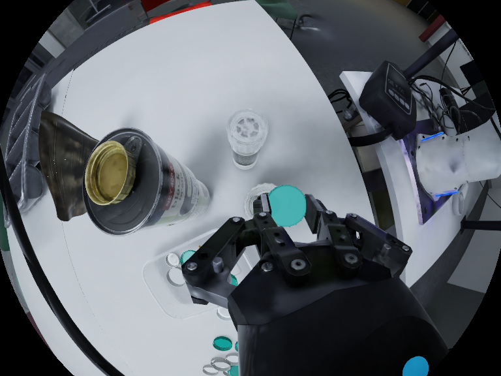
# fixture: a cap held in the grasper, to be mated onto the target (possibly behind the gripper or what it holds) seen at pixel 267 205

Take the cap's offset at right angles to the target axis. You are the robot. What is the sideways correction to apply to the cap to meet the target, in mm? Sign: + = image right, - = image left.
-16.1 mm
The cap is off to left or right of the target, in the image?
Right
